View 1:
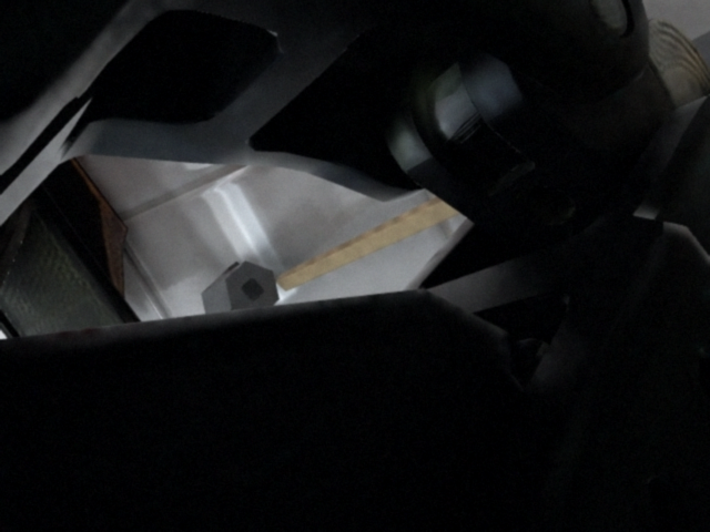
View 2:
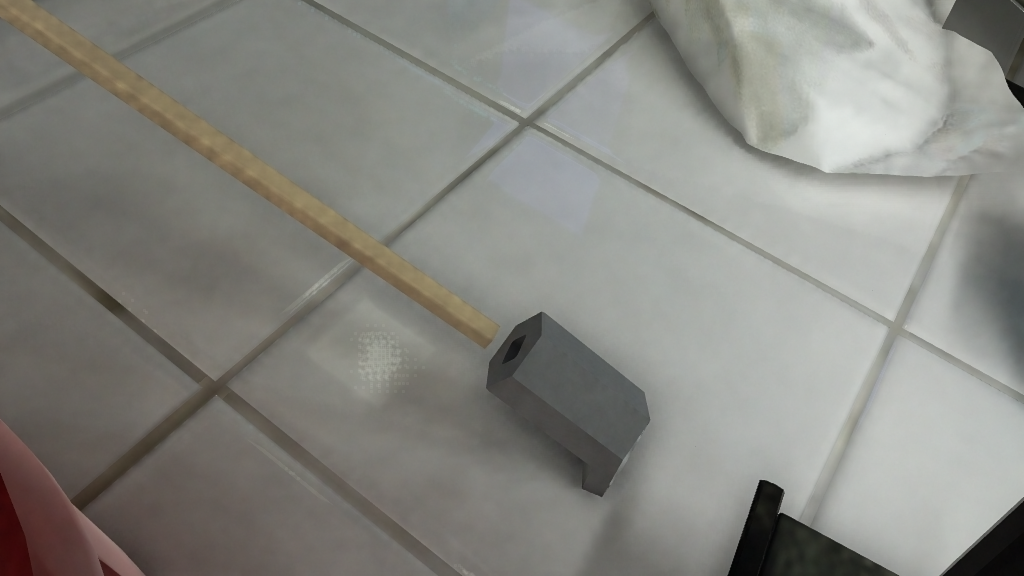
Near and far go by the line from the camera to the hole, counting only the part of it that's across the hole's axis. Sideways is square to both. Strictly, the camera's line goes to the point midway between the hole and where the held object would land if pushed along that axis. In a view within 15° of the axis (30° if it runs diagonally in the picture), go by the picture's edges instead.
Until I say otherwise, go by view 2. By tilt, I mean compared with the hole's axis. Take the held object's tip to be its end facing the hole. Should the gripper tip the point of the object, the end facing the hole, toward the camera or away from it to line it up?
Away from it

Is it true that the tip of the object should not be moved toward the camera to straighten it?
Yes

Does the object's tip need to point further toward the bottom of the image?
Yes

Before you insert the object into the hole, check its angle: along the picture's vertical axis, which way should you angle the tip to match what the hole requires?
Down

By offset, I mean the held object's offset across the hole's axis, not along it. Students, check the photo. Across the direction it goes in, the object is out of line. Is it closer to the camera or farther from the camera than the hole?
Farther

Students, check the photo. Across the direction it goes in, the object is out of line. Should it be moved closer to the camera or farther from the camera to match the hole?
Closer
